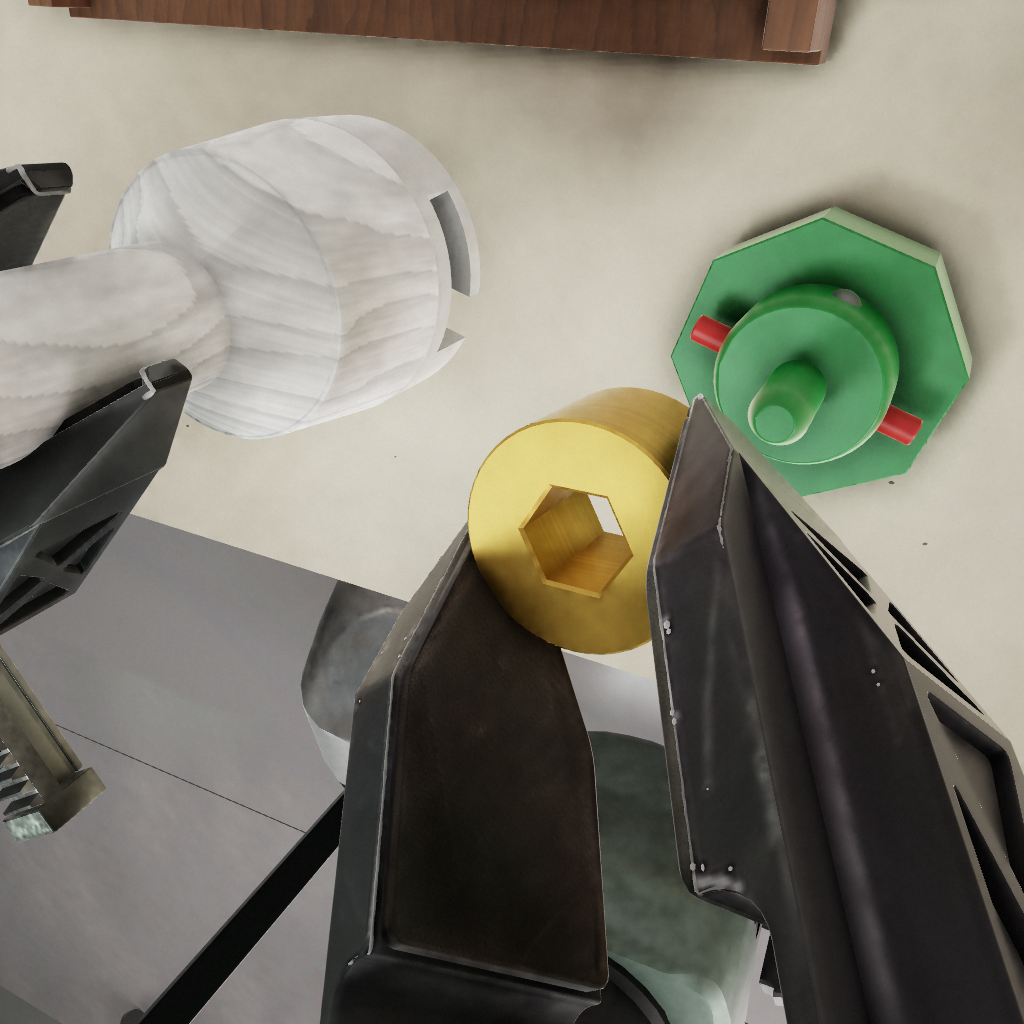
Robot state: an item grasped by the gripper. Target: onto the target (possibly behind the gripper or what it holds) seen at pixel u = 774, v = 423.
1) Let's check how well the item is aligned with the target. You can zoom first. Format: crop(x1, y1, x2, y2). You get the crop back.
crop(430, 280, 840, 690)
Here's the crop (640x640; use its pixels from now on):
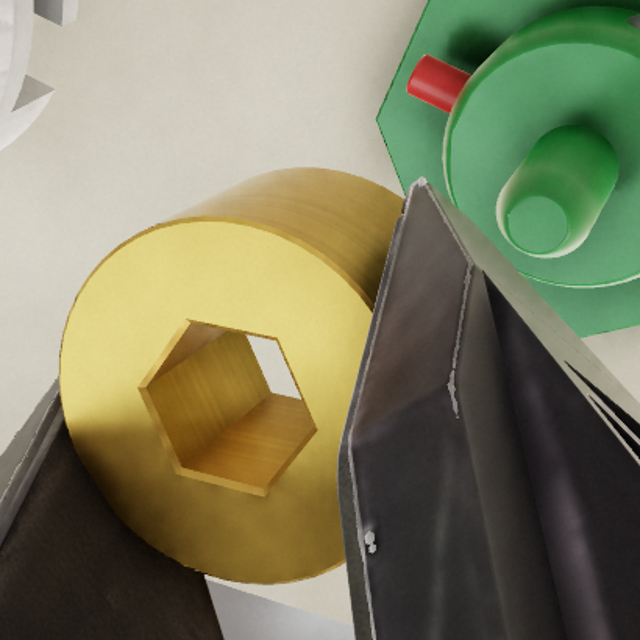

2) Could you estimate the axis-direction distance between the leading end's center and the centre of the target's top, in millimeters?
33.3

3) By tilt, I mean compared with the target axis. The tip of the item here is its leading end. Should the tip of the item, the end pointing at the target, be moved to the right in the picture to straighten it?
No

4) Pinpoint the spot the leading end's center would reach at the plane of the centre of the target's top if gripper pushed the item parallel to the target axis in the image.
[434, 194]

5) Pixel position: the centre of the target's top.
[537, 224]

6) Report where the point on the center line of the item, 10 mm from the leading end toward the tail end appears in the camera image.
[265, 375]

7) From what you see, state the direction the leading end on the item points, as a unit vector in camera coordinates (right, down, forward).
[0.46, -0.30, 0.83]

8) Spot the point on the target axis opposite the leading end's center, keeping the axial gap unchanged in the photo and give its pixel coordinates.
[440, 376]

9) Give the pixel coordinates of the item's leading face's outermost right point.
[483, 371]

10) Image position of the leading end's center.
[315, 335]

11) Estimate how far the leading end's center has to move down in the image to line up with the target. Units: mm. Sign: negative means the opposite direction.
+1.3

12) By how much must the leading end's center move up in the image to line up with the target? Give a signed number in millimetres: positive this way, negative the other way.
-1.3

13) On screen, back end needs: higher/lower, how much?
Lower, 6.7°

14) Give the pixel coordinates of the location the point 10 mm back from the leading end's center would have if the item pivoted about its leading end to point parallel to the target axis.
[268, 391]

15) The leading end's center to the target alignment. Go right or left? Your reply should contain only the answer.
Right

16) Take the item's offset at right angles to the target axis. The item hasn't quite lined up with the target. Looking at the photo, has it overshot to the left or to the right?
It has overshot to the left.
